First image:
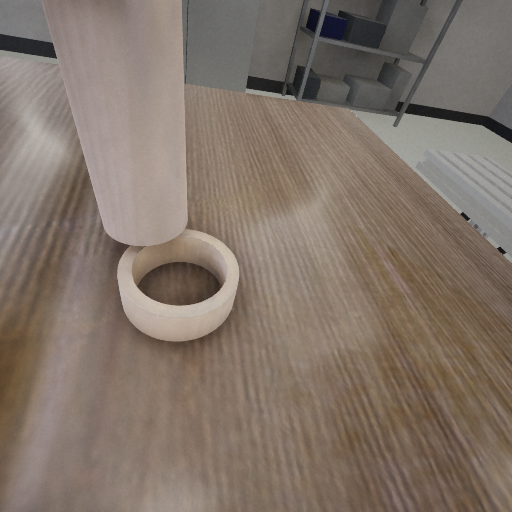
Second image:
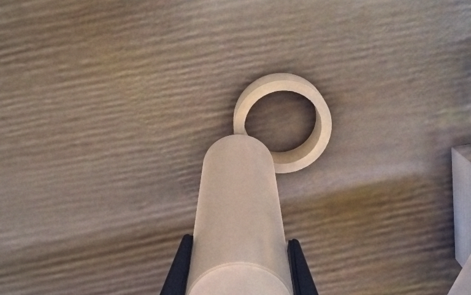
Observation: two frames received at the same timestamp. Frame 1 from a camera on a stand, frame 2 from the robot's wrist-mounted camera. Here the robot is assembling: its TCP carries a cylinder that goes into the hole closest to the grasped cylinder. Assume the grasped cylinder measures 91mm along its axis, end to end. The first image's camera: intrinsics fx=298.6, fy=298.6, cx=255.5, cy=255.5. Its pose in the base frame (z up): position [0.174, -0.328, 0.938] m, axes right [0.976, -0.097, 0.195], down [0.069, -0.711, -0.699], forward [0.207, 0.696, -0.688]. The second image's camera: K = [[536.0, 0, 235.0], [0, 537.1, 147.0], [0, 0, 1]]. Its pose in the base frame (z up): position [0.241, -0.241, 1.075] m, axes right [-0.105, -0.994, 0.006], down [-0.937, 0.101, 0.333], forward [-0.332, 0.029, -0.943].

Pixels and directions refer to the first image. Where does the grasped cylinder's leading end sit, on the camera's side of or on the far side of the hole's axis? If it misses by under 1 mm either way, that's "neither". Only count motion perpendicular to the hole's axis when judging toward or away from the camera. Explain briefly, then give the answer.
The first image: leading end at (147, 219), hole at (181, 266)
The second image: leading end at (238, 167), hole at (282, 128)
Let g be the gap along the axis, d the offset away from the first image's camera, and s the offset to the right in the first image
s ≈ -11.6 mm
In the first image it looks 17.9 mm out along the axis: 0.67 g + 0.74 d + 0.06 s = 17.9
In the second image it looks -23.0 mm across the axis (right is positive): -1.0 d + 0.07 s = -23.0
Solving: g = 3.2 mm, d = 22.2 mm
So: Far side

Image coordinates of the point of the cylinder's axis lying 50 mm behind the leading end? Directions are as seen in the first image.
(125, 70)

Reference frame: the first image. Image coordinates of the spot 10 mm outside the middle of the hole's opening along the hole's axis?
(182, 246)

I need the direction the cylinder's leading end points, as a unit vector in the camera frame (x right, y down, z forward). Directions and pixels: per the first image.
[-0.14, 0.71, 0.69]

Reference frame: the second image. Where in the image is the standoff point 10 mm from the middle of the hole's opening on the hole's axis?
(284, 135)

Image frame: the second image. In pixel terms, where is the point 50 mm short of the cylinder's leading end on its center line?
(239, 229)

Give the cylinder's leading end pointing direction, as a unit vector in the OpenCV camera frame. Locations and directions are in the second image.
[0.00, -0.39, 0.92]

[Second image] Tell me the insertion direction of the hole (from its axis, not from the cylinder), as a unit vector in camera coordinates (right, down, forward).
[-0.01, -0.33, 0.94]

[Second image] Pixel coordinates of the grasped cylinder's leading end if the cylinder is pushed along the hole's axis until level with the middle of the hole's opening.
(238, 164)

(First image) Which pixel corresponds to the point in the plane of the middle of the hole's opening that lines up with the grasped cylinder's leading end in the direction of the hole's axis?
(147, 225)

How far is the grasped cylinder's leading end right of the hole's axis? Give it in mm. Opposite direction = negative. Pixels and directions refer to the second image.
-21.2

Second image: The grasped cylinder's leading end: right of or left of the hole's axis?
Left
